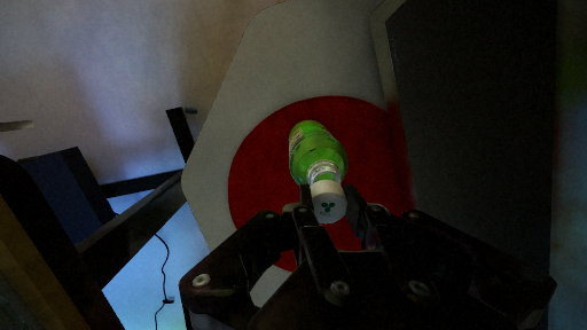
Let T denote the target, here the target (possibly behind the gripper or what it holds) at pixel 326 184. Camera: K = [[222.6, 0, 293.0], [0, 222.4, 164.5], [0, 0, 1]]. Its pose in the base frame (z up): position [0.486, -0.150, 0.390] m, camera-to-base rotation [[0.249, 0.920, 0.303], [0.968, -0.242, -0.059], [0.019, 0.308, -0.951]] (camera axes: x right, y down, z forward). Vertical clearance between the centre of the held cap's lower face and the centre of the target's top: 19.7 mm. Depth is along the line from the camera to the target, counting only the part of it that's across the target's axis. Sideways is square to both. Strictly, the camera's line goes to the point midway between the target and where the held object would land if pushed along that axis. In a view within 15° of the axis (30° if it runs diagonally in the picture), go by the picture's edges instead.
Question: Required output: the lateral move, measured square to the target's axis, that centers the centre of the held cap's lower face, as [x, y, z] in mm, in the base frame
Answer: [0.4, 5.1, 0.0]

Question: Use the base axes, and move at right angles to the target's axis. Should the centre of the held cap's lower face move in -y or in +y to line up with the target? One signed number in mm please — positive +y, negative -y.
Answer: 5.1

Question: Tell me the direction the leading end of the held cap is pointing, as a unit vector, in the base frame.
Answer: [-0.17, 0.04, -0.99]

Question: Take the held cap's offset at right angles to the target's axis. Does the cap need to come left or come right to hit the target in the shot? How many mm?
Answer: Right, 5.0 mm

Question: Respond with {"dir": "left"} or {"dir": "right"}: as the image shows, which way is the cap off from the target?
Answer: {"dir": "left"}
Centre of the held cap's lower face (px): [324, 194]
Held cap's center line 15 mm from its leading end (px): [327, 206]
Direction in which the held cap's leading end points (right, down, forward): [-0.02, -0.47, 0.88]
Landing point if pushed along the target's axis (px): [321, 185]
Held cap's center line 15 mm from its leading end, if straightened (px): [327, 203]
